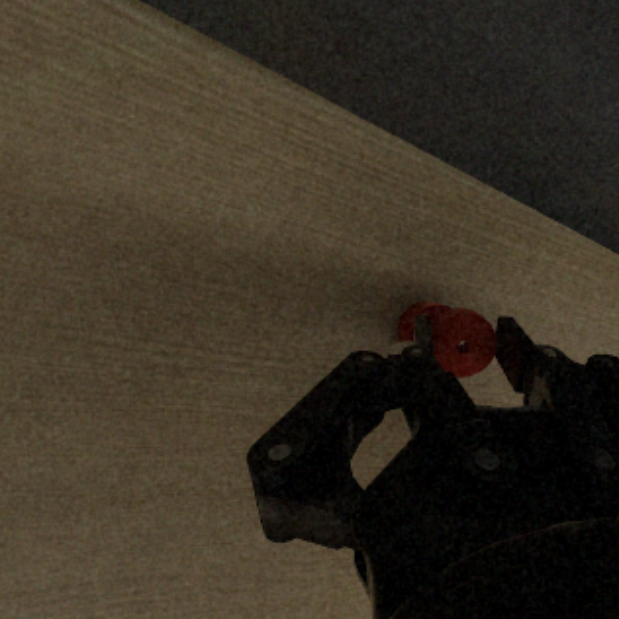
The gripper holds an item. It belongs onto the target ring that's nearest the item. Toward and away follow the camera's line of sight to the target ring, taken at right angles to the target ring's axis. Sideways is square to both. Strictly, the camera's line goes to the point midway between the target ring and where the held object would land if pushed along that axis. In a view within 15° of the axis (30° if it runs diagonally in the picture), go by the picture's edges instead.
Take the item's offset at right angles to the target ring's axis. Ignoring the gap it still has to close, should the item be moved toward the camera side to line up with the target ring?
Yes
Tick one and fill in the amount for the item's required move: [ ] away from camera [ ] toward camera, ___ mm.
Toward camera, 2.1 mm
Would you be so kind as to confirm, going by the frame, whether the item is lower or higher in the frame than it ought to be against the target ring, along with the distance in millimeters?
Higher, 2.5 mm
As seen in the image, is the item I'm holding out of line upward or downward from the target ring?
upward
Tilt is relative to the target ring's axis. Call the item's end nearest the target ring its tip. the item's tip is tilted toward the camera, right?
no
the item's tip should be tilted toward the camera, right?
yes
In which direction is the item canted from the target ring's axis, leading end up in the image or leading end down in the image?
Up
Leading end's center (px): (458, 339)
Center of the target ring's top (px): (436, 335)
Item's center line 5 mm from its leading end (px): (460, 343)
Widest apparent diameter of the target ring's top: 62 px
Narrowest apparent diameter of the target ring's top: 52 px
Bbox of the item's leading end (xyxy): [425, 307, 492, 369]
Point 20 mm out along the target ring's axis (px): (456, 343)
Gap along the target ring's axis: 17.9 mm
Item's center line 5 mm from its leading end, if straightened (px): (464, 341)
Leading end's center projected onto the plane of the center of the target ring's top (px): (441, 332)
